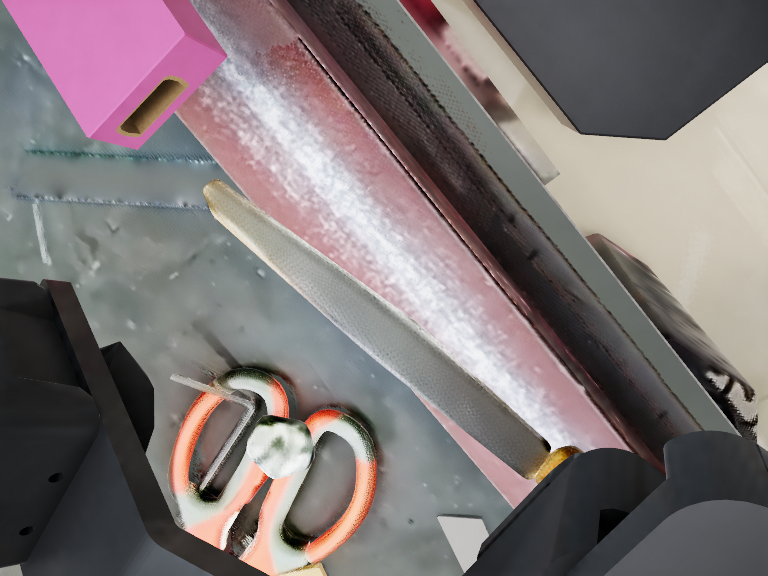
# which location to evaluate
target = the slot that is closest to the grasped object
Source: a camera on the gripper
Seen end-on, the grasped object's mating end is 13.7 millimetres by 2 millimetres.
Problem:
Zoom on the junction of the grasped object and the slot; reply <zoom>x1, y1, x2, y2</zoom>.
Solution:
<zoom>40, 30, 390, 380</zoom>
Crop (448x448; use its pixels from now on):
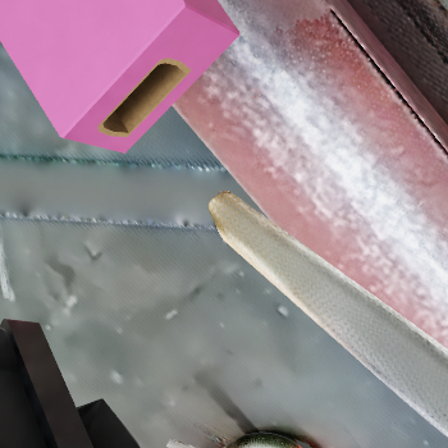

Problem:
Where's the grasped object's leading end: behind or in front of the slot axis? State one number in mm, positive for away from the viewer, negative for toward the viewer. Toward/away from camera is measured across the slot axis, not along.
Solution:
2.0

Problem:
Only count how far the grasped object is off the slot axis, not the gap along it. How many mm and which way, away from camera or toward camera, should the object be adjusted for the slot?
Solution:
2.0 mm toward the camera.

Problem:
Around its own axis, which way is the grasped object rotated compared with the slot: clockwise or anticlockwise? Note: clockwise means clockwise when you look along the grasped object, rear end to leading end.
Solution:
anticlockwise

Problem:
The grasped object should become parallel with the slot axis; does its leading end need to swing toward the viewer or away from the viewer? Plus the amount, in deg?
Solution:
1° toward

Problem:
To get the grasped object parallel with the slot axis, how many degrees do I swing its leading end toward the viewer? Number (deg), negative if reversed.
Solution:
1
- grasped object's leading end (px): [210, 198]
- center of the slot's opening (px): [143, 99]
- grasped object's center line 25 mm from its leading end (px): [303, 275]
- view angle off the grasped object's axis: 63°
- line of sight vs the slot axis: 56°
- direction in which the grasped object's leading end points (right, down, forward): [-0.77, -0.62, 0.17]
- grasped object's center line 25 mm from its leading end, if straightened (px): [277, 299]
